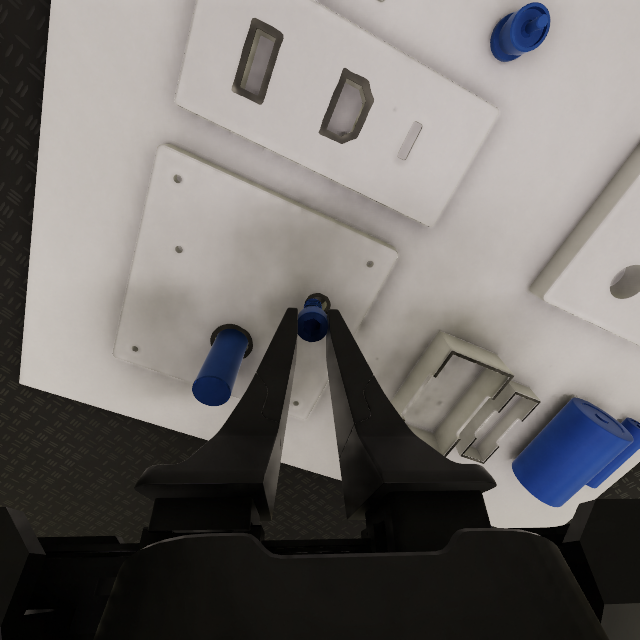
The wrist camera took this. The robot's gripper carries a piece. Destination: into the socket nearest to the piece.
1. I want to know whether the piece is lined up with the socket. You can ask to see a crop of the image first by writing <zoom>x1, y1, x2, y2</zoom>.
<zoom>260, 270, 360, 370</zoom>
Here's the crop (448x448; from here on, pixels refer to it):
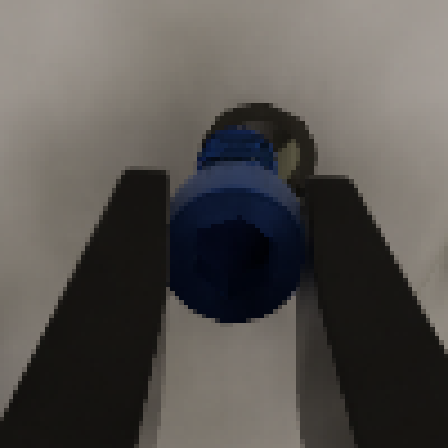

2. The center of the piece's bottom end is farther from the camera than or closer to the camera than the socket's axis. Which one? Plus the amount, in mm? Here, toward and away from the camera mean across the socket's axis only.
2.9 mm closer

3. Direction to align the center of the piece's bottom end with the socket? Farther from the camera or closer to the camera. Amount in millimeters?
2.9 mm farther

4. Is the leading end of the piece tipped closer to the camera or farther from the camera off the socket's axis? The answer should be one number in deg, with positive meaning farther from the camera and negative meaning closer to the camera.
8
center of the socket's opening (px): (258, 157)
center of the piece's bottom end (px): (236, 163)
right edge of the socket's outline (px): (299, 157)
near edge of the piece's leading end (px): (236, 124)
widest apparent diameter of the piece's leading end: 80 px
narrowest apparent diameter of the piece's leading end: 75 px
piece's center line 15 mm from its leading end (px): (235, 209)
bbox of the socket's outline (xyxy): [218, 120, 298, 193]
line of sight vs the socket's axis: 25°
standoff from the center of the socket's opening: 7.6 mm
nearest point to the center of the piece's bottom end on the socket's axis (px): (259, 187)
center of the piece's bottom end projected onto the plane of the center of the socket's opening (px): (237, 133)
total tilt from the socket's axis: 8°
